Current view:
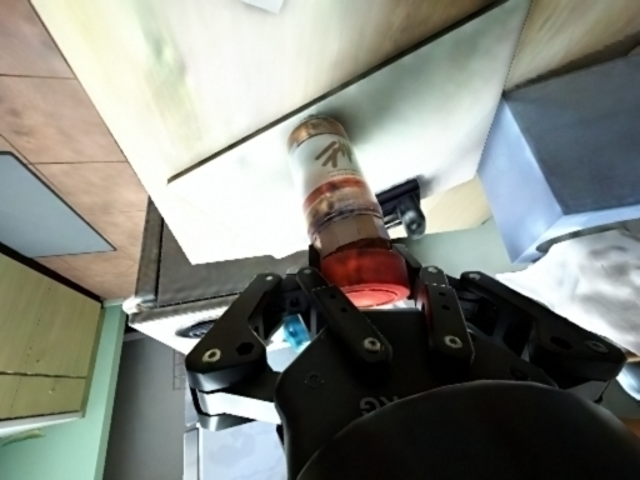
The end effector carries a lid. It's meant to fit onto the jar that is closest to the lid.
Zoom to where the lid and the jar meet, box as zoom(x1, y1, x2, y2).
zoom(290, 190, 420, 320)
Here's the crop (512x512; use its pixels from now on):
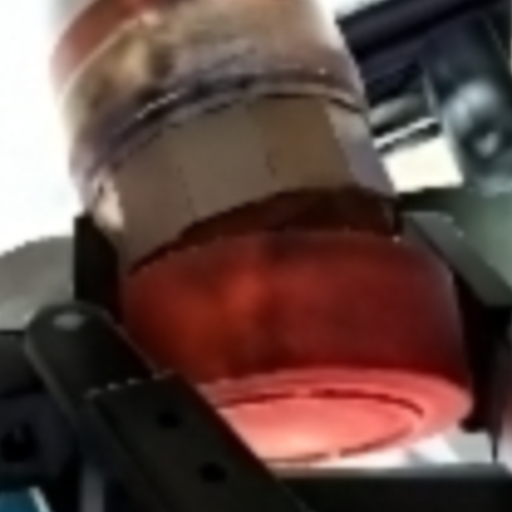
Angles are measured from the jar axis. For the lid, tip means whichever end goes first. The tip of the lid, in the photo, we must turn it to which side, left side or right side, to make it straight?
left
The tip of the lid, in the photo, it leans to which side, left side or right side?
right
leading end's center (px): (274, 306)
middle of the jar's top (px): (261, 265)
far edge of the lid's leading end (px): (292, 359)
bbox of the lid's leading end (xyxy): [104, 229, 452, 362]
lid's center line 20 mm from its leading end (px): (290, 429)
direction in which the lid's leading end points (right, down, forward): [-0.03, -0.87, 0.48]
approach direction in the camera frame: [-0.24, -0.84, 0.49]
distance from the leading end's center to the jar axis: 1.3 mm
